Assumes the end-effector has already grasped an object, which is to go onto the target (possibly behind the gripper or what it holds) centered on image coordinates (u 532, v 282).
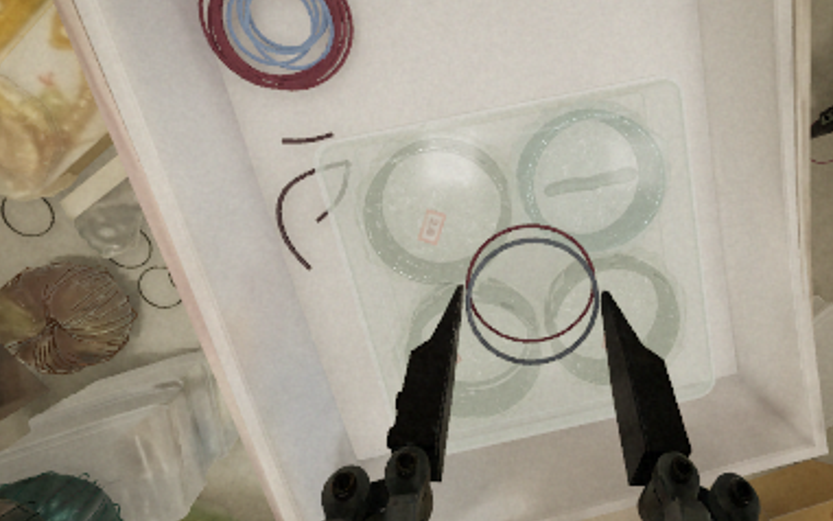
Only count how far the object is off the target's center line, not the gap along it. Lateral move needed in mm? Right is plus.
1.5 mm

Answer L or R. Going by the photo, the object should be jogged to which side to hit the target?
R
